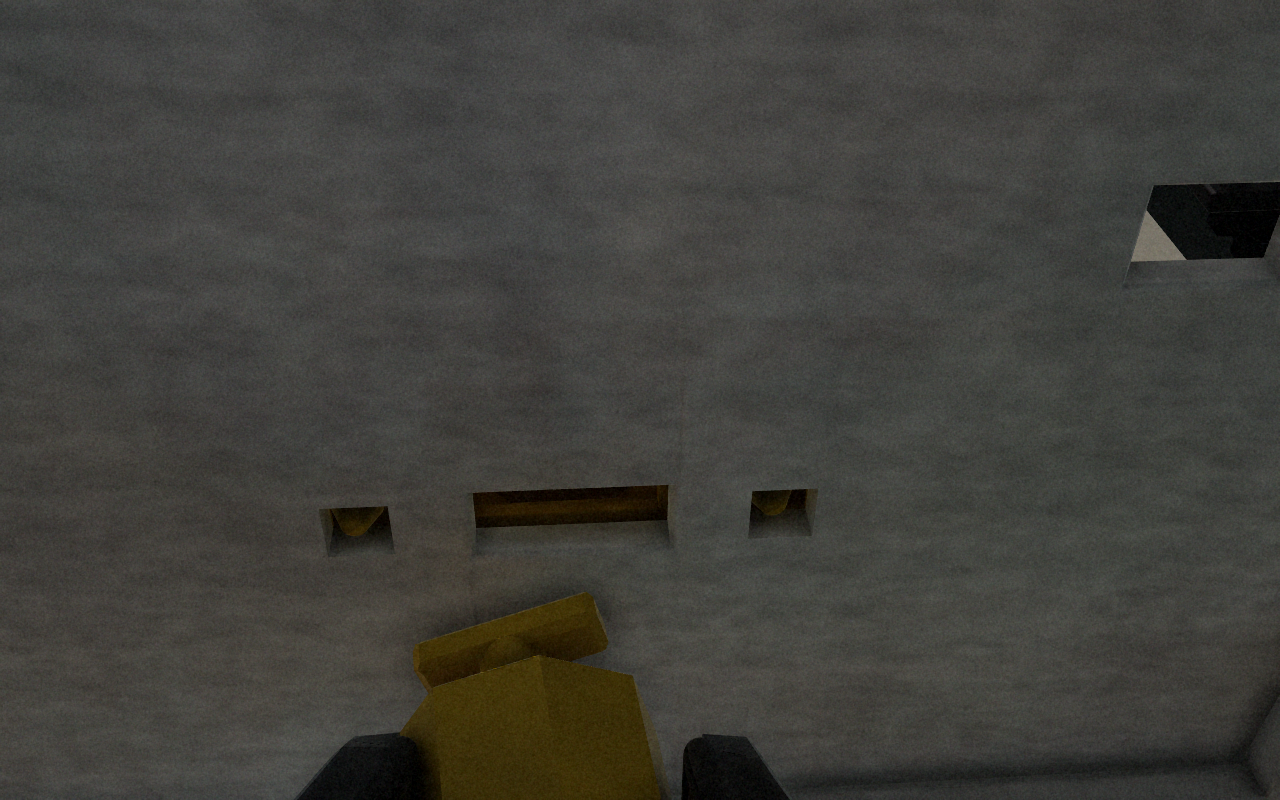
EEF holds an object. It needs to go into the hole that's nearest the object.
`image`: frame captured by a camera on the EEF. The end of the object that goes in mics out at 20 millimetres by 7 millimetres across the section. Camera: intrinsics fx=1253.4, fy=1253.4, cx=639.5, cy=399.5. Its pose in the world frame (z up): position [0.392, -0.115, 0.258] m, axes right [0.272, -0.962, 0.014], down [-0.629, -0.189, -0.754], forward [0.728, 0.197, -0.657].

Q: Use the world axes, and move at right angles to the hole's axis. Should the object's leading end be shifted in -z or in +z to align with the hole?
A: +z
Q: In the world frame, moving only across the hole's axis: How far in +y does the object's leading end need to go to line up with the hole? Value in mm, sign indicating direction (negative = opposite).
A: -7
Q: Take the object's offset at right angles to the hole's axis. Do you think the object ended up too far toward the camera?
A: No
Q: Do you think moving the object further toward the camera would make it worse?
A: No
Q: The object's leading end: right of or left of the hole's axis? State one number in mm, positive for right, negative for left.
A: -7
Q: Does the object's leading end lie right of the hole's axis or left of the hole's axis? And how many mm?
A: Left, 7 mm
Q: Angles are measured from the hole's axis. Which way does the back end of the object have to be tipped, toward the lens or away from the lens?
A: Toward the lens
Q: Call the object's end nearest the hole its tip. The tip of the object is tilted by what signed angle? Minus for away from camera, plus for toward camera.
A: +2.5°
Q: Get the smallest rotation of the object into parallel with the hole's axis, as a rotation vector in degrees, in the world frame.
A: [-1, 2, -7]
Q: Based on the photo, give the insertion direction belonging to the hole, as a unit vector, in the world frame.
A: [0.94, 0.34, -0.04]
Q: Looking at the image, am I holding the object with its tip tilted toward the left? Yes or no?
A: Yes
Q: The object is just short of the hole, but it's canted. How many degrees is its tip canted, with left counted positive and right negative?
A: +7.0°
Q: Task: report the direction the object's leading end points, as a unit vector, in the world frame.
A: [0.89, 0.45, 0.01]
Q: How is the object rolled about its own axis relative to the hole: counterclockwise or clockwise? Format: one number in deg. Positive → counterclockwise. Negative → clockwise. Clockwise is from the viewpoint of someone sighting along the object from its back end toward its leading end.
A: 14.3
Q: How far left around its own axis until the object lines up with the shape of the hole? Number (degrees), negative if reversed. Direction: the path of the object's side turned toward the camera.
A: -14.3
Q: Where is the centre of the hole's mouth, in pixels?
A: [572, 522]
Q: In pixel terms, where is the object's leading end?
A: [508, 630]
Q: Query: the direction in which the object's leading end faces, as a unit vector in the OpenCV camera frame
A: [-0.19, -0.65, 0.73]
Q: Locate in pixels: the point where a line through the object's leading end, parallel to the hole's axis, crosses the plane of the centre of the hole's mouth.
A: [509, 580]
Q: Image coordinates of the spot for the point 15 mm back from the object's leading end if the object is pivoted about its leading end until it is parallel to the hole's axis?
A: [507, 747]
